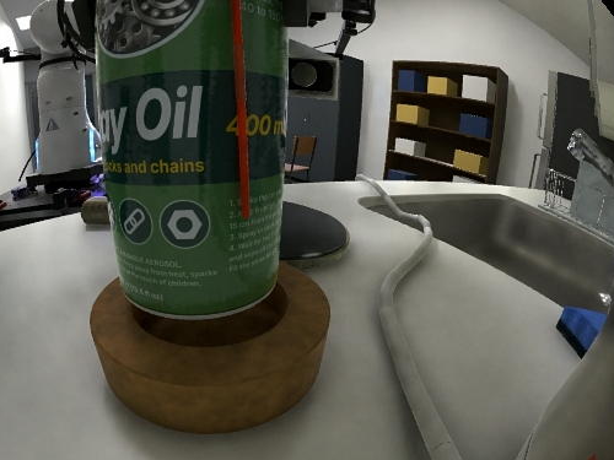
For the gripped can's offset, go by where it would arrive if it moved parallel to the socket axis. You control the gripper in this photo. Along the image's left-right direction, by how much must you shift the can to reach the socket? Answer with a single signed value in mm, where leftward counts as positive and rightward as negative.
-3.9 mm
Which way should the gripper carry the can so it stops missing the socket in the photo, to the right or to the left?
It should carry it to the right.
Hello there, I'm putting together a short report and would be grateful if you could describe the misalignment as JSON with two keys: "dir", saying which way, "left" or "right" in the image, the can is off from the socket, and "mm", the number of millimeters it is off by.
{"dir": "left", "mm": 3.9}
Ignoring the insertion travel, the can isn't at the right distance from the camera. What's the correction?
Bring it closer to the camera.
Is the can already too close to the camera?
No
